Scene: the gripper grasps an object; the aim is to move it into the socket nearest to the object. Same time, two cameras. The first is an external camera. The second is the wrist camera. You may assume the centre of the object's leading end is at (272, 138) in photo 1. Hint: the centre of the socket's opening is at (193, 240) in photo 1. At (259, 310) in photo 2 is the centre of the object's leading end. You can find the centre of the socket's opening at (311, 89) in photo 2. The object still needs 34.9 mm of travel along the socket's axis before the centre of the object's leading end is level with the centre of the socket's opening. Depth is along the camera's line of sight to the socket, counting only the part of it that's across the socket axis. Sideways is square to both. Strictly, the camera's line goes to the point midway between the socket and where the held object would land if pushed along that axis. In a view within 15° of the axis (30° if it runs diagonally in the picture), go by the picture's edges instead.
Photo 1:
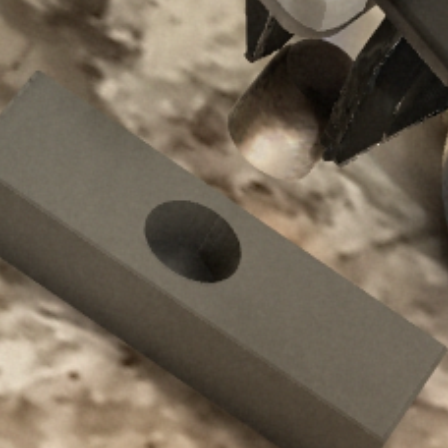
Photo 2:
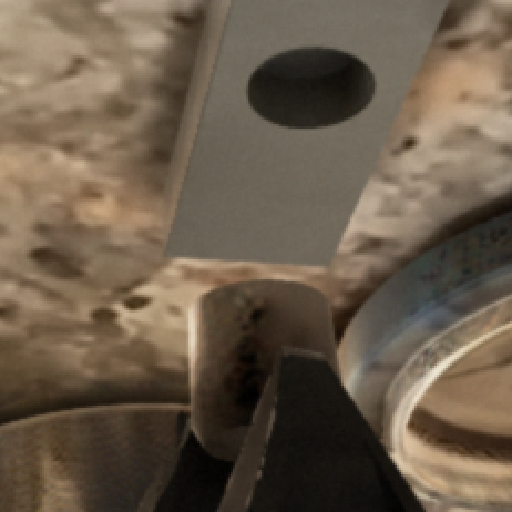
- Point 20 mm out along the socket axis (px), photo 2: (325, 203)
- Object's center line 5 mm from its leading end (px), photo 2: (262, 349)
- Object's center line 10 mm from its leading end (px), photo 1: (304, 100)
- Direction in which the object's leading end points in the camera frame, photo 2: [-0.09, -0.80, 0.60]
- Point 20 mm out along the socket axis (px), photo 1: (242, 161)
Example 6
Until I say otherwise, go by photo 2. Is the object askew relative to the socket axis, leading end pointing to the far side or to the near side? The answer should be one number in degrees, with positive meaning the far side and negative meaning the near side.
-6
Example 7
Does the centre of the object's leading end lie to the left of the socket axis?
Yes
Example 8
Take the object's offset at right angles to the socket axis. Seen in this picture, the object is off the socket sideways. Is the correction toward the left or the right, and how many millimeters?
Toward the right, 9 mm
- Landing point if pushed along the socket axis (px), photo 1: (184, 278)
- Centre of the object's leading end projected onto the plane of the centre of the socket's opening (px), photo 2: (245, 96)
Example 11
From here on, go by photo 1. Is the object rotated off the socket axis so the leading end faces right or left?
Left
